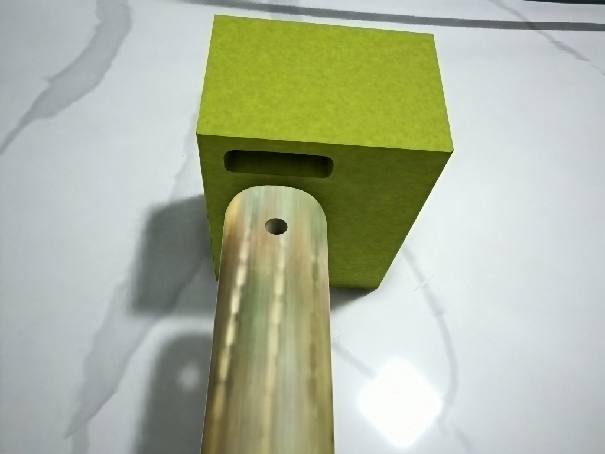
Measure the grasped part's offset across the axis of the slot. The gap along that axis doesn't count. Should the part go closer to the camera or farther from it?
Closer
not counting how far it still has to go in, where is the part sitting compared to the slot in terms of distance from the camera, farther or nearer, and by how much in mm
farther, 4.3 mm
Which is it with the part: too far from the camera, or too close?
Too far from the camera, 4.3 mm.
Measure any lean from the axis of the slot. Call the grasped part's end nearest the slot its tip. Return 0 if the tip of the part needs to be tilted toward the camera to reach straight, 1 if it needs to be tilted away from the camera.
0
